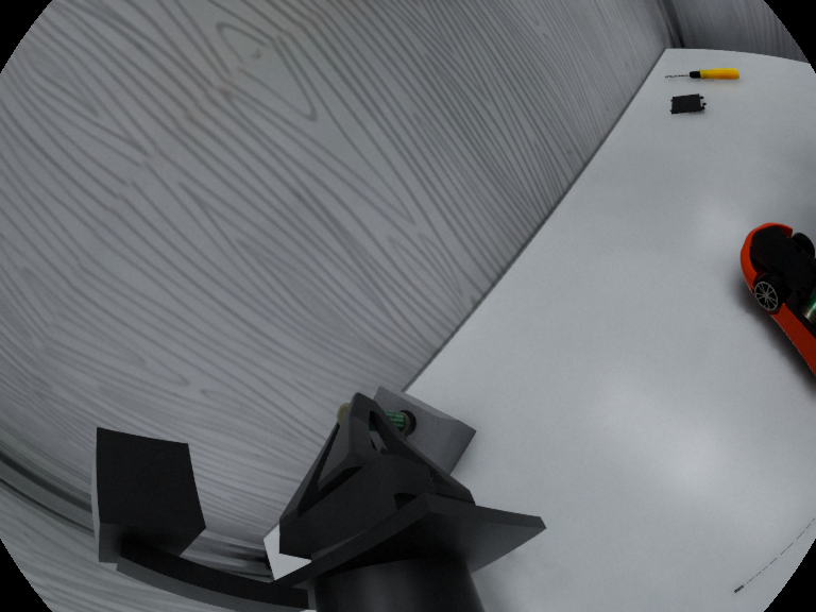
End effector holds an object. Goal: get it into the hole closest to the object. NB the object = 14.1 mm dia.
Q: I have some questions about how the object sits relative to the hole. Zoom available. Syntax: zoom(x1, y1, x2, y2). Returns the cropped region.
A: zoom(350, 360, 460, 470)
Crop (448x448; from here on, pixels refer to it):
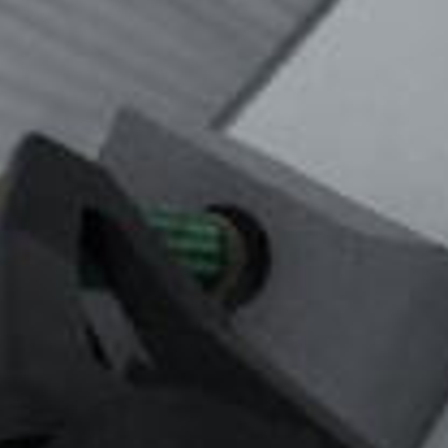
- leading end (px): (210, 258)
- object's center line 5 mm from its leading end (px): (191, 256)
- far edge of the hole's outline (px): (171, 253)
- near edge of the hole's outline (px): (270, 264)
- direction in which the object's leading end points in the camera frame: [0.59, 0.35, 0.73]
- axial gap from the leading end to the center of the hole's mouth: 3.7 mm
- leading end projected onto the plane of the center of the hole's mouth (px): (221, 259)
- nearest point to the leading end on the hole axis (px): (209, 257)
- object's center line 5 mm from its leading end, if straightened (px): (196, 256)

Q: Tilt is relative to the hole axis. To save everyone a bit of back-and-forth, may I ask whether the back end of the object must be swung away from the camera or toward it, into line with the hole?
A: Toward

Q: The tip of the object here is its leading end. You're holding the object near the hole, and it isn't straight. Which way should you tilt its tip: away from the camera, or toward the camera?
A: away
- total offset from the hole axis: 0.2 mm
